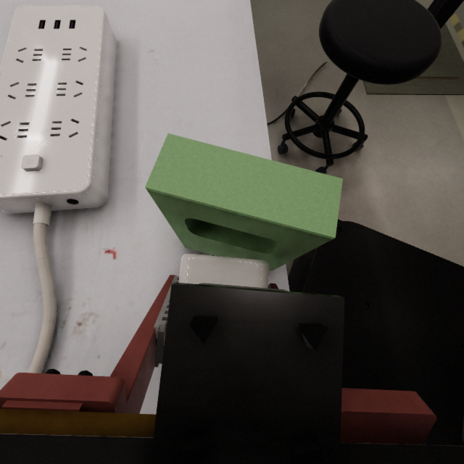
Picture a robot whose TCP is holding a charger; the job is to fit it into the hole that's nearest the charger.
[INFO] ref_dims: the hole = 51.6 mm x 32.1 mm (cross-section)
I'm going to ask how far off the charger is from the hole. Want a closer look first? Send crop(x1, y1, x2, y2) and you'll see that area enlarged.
crop(130, 110, 320, 300)
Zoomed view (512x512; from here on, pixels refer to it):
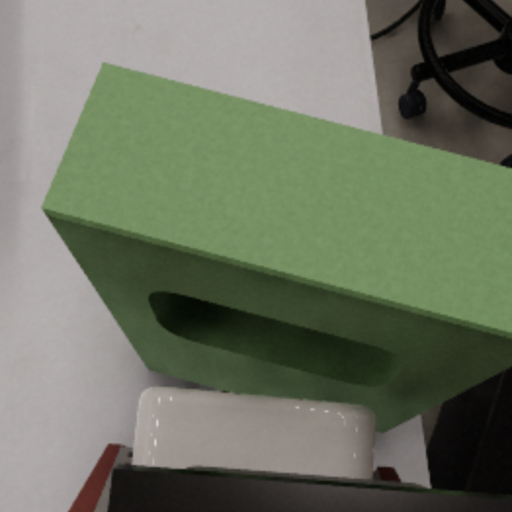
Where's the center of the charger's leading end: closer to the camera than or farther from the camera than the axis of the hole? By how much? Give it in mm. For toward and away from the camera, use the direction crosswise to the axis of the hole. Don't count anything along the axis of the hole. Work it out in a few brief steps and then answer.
Leading end at (260, 395), hole at (273, 343)
Gap along the axis ≈ 10.0 mm
Pushed straight in, it lands at (272, 351)
Its miss has a component of 7.8 px farther from the camera
Scale that way ≈ 1.24 px/mm
Offset = 7.8 / 1.24 = 6.3 mm
Answer: Farther, 6.3 mm
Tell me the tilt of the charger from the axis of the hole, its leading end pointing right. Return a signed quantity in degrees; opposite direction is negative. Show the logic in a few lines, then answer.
Leading end at (260, 395)
10 mm back along its center line: (255, 443)
If it were straight, that would be at (247, 442)
The difference has a component of 8.4 px right
At about 4.82 px/mm, that's 8.4 / 4.82 = 1.7 mm
Its back end leans asin(1.7 / 10) = 10° that way, so its leading end points left
Answer: -10
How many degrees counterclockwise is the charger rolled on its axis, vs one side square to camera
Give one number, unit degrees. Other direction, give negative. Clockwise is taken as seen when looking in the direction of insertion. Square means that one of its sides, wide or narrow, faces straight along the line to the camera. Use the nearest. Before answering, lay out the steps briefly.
Across its leading end, its midline runs from (150, 385) to (370, 405)
Square to the camera, that would run from (149, 385) to (370, 405)
So it's rolled about 2° counterclockwise
Answer: 2
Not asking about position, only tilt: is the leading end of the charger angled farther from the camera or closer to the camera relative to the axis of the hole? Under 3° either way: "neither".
Closer
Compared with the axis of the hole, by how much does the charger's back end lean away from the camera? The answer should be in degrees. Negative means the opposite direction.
11
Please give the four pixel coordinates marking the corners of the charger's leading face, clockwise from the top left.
(134, 384), (162, 386), (361, 404), (381, 407)
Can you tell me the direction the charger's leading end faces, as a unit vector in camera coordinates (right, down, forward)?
[0.09, -0.99, 0.11]
